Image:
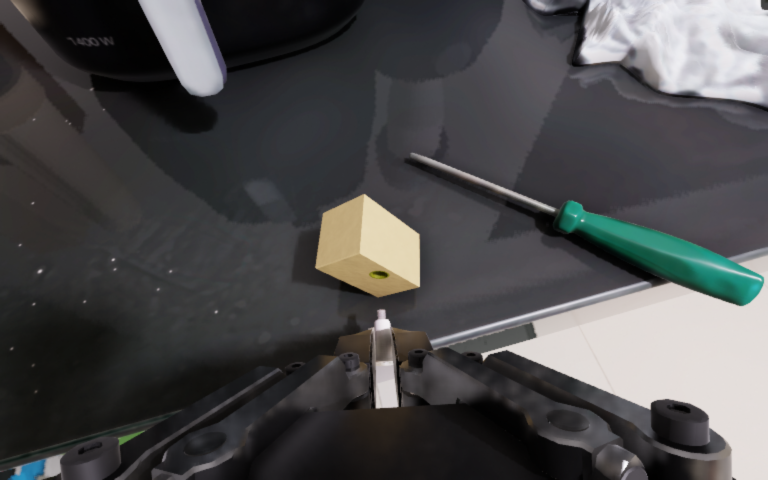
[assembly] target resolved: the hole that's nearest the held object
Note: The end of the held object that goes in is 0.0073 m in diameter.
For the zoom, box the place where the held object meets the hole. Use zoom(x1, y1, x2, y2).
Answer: zoom(310, 230, 480, 400)
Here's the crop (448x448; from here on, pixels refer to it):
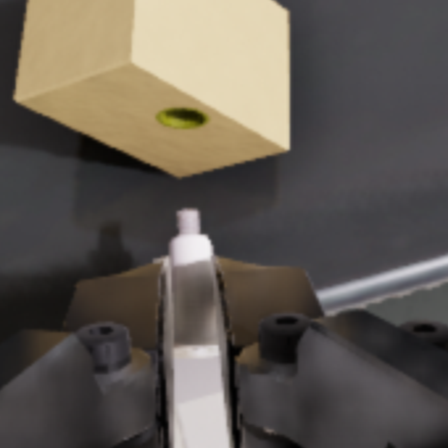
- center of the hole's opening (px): (182, 118)
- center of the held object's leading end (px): (187, 211)
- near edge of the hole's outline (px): (183, 109)
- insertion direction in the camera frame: [0.04, -0.87, 0.49]
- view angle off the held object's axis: 72 degrees
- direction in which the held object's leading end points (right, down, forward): [-0.06, -0.87, 0.49]
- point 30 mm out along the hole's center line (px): (174, 287)
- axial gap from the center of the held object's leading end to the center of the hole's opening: 16 mm
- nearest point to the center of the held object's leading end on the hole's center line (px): (178, 206)
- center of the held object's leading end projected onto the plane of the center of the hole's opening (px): (191, 124)
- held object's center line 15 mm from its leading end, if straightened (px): (184, 299)

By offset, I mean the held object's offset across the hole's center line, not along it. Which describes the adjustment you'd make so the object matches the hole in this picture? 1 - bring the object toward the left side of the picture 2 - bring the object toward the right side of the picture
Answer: 1

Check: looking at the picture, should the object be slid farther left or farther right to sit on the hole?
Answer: Farther left

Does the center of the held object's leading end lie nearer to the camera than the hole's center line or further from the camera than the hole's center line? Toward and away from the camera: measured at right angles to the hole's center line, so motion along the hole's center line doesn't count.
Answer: further

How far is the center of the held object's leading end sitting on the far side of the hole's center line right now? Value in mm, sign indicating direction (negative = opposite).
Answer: +2

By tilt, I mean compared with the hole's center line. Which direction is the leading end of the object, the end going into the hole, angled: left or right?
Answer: left
